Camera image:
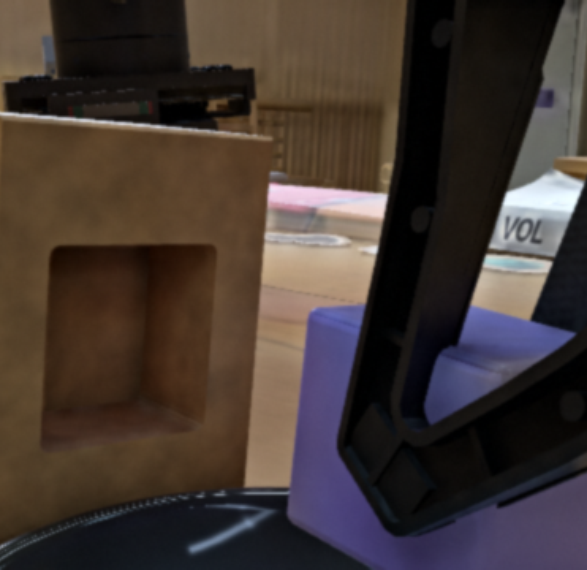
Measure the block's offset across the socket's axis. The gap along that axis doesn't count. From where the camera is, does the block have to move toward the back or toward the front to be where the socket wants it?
front

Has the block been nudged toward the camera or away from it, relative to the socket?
Away from it
